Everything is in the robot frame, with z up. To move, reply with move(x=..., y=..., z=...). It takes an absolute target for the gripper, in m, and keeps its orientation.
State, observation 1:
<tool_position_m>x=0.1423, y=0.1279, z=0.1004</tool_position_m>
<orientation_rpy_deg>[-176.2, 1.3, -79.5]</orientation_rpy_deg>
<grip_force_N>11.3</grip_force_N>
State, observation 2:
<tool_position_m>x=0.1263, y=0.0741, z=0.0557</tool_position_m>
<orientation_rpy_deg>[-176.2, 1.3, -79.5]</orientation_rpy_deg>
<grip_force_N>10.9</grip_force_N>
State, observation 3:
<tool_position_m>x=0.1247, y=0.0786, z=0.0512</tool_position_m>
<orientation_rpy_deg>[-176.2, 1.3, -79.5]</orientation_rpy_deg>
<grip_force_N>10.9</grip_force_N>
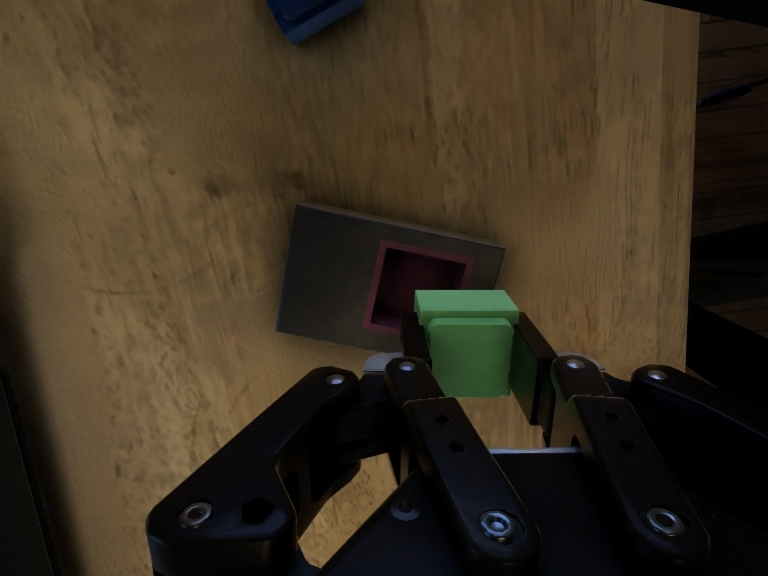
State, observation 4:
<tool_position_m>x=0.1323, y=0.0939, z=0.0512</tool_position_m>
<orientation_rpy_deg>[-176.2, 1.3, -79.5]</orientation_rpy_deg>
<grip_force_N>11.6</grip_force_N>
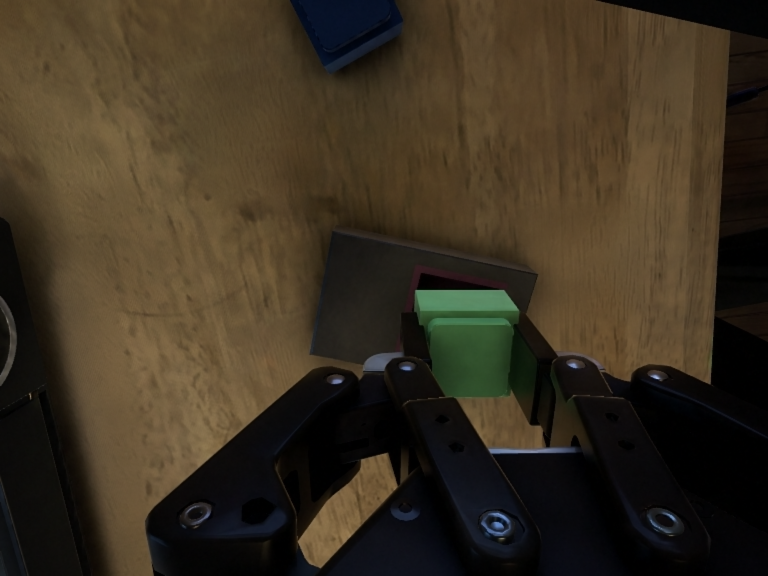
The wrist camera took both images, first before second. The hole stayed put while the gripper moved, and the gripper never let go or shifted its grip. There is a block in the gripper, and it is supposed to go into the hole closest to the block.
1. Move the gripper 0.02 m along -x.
move(x=0.1123, y=0.0939, z=0.0512)
